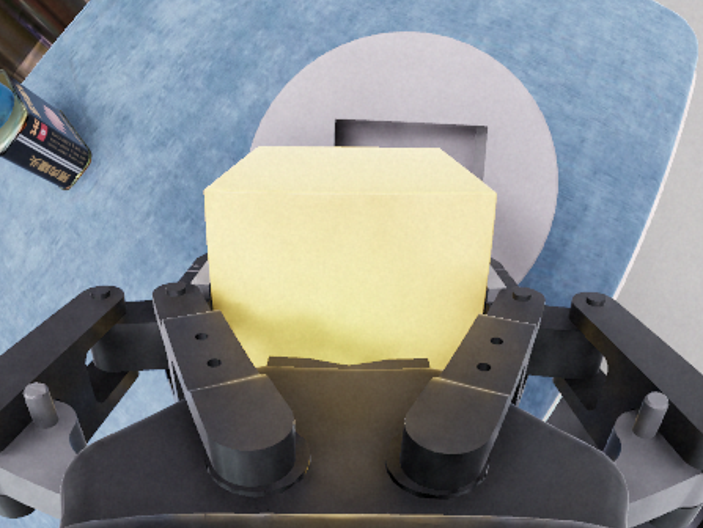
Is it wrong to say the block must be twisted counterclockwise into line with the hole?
Yes
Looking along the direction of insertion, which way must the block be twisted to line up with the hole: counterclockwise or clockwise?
clockwise
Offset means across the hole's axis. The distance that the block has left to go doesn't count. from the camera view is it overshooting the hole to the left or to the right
to the left
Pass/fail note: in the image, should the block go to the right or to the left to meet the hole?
To the right
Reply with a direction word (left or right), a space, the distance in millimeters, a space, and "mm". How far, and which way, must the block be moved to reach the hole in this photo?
right 28.0 mm
